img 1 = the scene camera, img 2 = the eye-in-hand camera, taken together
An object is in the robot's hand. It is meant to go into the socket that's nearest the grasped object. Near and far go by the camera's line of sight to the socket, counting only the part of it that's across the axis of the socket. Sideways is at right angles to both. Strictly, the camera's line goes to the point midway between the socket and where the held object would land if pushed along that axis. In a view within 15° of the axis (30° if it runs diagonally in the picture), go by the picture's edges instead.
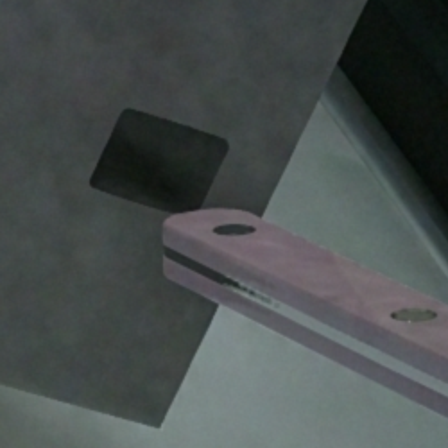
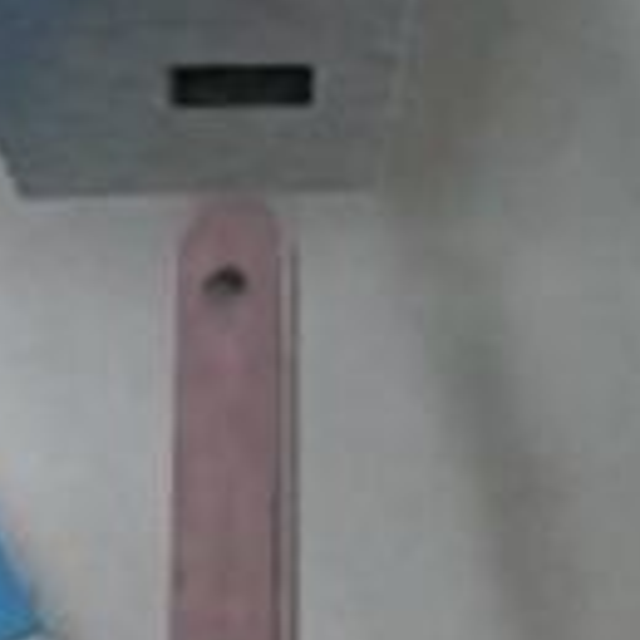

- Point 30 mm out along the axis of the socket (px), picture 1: (246, 259)
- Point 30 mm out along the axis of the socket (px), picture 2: (239, 319)
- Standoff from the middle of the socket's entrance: 15.9 mm

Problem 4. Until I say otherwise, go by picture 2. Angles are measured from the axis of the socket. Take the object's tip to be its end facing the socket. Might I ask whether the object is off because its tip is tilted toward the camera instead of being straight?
No

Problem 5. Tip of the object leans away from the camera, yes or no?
Yes
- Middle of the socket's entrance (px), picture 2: (239, 86)
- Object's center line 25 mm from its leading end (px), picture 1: (283, 282)
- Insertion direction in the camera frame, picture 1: [-0.40, -0.39, 0.83]

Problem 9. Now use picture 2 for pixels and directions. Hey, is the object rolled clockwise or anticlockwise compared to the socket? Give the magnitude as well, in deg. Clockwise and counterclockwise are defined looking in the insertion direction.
Anticlockwise, 23°

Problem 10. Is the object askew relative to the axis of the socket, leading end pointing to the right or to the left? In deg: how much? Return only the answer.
0°
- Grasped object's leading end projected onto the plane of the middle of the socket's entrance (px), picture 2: (239, 98)
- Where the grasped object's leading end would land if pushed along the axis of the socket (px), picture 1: (147, 187)
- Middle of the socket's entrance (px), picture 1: (159, 163)
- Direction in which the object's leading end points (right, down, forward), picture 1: [-0.48, -0.20, 0.85]

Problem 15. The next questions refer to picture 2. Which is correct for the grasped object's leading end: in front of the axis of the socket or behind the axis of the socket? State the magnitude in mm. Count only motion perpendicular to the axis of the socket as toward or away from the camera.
Behind, 3.6 mm

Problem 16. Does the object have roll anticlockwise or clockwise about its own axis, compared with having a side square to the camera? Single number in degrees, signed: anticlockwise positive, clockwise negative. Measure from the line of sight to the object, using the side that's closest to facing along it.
25
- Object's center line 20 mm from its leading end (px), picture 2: (237, 363)
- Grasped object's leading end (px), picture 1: (192, 237)
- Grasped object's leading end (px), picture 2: (238, 217)

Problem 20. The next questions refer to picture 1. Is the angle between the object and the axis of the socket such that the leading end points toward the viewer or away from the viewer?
Away

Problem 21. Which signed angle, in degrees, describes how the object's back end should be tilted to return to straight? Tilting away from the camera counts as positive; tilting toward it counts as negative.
+5°
